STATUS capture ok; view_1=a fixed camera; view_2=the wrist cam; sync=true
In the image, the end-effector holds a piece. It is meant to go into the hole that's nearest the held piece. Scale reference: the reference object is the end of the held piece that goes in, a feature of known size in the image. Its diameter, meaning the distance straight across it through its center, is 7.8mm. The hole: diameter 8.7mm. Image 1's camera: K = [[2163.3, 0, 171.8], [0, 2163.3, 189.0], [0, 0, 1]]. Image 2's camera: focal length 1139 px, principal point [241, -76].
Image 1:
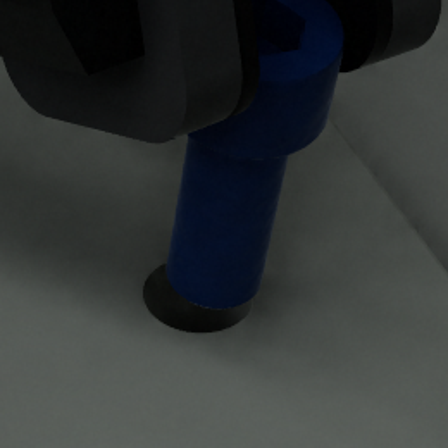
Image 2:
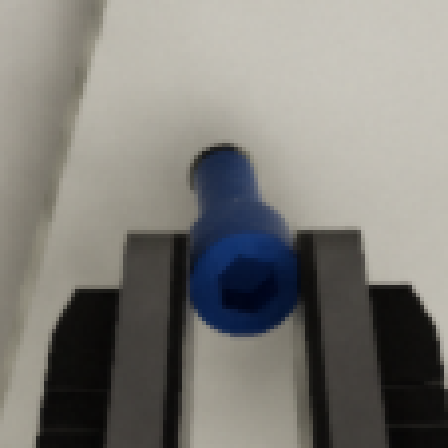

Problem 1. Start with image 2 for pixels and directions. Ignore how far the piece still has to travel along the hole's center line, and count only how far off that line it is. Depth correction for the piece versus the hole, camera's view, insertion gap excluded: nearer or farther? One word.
farther
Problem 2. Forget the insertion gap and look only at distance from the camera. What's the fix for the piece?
Move it away from the camera.
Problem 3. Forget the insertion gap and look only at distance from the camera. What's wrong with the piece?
Too close to the camera.
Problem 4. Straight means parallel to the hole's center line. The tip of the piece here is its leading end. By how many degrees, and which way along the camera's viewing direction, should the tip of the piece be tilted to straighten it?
6° toward the camera
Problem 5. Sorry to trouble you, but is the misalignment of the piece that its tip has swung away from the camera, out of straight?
Yes
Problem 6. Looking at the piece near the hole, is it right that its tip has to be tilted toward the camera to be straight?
Yes
